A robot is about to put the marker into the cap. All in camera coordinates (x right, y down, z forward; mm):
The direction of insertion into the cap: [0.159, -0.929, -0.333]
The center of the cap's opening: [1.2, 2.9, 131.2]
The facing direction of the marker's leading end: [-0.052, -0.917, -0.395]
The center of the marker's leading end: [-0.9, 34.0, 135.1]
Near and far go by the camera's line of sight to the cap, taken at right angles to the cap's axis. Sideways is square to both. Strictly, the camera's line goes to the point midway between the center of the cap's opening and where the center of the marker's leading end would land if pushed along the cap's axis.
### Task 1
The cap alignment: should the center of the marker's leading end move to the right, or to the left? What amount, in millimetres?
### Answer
Left, 3.3 mm

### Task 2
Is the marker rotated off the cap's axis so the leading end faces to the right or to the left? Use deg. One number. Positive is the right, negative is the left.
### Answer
-11.7

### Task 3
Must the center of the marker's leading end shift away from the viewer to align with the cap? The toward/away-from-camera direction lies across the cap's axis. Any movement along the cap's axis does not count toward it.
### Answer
Yes

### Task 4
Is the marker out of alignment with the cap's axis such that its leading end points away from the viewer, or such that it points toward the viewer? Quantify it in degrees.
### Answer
Toward, 4.7°
